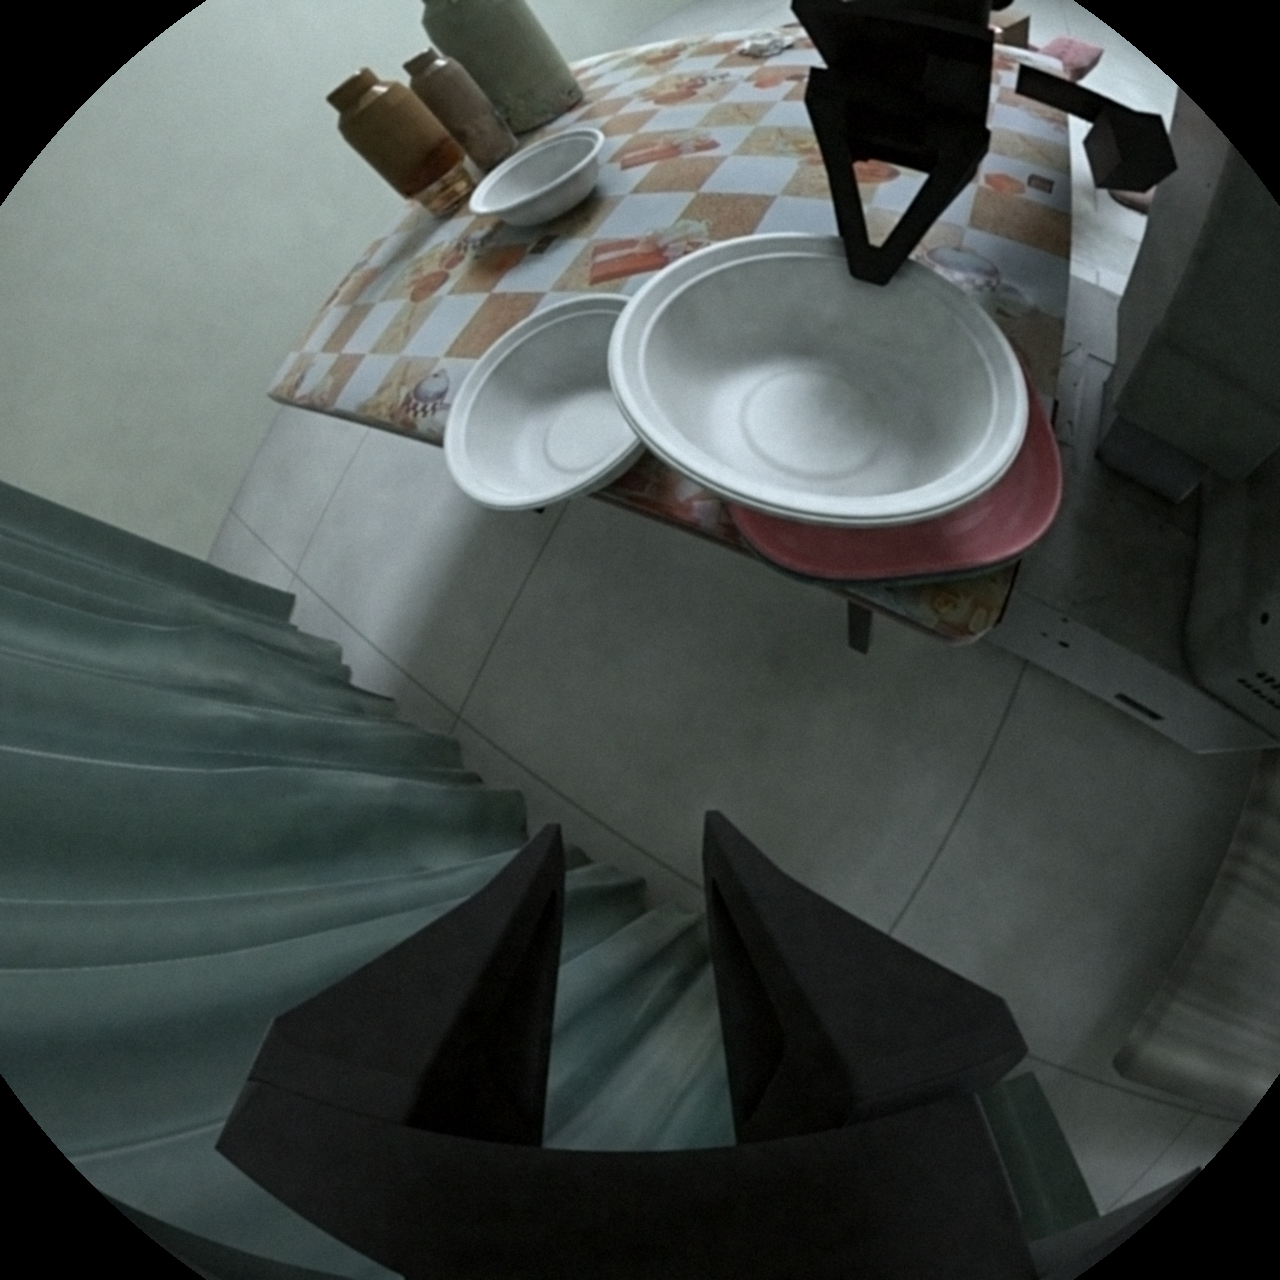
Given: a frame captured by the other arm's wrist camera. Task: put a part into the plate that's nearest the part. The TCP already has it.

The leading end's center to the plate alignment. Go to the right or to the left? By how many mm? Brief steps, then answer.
Leading end at (815, 419), plate at (883, 408)
Gap along the axis ≈ 15.5 mm
Pushed straight in, it lands at (819, 441)
Its miss has a component of 66.4 px to the left
Scale that way ≈ 2.41 px/mm
Offset = 66.4 / 2.41 = 27.6 mm
=> right, 27.6 mm

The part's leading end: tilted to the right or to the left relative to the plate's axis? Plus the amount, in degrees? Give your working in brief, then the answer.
Leading end at (815, 419)
30 mm back along its center line: (821, 363)
If it were straight, that would be at (805, 369)
The difference has a component of 16.5 px to the right
At about 2.96 px/mm, that's 16.5 / 2.96 = 5.6 mm
Its tail end leans asin(5.6 / 30) = 11° that way, so its leading end points to the left
=> left, 11 degrees

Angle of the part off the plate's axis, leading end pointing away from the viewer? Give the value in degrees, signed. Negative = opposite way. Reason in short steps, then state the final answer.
If it were straight, the part would be seen about 35° from end-on
It's seen about 41° from end-on
Its tail end leans 41 - 35 = 6° away from the viewer, so its leading end points toward the viewer
=> -6

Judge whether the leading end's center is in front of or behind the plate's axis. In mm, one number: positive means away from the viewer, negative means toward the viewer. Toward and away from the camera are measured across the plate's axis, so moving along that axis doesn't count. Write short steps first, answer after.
Leading end at (815, 419), plate at (883, 408)
Gap along the axis ≈ 15.5 mm
Pushed straight in, it lands at (819, 441)
Its miss has a component of 32.1 px toward the viewer
Scale that way ≈ 1.99 px/mm
Offset = 32.1 / 1.99 = 16.1 mm
=> -16.1

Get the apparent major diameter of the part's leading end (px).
205 px

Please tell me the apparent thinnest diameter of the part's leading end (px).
153 px

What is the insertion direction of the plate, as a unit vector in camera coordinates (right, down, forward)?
[0.38, 0.21, 0.90]

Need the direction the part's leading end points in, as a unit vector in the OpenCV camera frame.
[0.19, 0.29, 0.94]

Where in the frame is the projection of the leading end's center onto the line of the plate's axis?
(883, 385)
